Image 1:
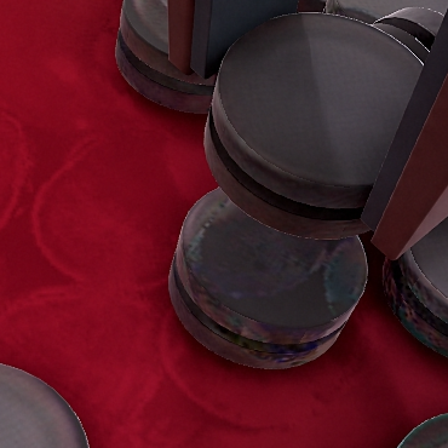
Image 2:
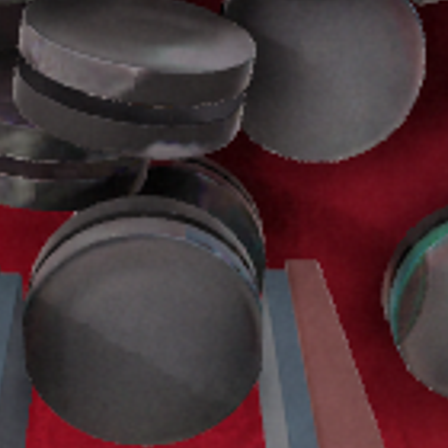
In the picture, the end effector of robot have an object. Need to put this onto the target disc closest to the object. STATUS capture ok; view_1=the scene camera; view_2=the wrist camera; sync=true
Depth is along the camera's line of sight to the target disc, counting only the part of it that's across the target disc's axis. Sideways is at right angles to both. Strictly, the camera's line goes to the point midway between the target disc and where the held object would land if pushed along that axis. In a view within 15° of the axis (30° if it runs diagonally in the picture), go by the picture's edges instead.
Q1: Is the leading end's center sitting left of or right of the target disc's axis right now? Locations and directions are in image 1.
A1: Left

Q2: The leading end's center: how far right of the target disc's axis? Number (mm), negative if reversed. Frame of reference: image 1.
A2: -1

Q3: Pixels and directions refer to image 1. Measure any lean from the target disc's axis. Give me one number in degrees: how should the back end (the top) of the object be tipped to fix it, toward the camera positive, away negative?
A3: -8°

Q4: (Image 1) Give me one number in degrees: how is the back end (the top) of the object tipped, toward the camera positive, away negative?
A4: +8°

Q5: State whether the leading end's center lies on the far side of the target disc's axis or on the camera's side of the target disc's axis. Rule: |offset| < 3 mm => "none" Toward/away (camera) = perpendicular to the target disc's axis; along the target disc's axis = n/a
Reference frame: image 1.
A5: none

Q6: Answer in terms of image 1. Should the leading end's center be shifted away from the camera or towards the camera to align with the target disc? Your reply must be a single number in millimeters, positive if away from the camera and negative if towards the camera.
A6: -2
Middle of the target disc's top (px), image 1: (275, 248)
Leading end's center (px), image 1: (308, 152)
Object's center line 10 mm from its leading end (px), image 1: (326, 108)
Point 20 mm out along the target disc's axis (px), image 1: (311, 164)
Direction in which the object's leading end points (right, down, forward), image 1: [-0.09, 0.46, 0.88]
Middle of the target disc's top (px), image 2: (163, 266)
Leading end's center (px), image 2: (143, 301)
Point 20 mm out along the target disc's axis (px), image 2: (157, 311)
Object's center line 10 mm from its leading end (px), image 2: (143, 335)
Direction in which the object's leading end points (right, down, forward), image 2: [-0.06, -0.44, 0.90]
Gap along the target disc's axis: 20 mm
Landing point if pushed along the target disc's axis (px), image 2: (150, 257)
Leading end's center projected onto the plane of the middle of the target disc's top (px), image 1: (273, 237)

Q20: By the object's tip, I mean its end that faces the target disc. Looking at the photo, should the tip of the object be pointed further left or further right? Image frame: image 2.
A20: It should be pointed further right.

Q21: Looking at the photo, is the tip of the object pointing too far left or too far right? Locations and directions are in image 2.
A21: It's pointing too far left.
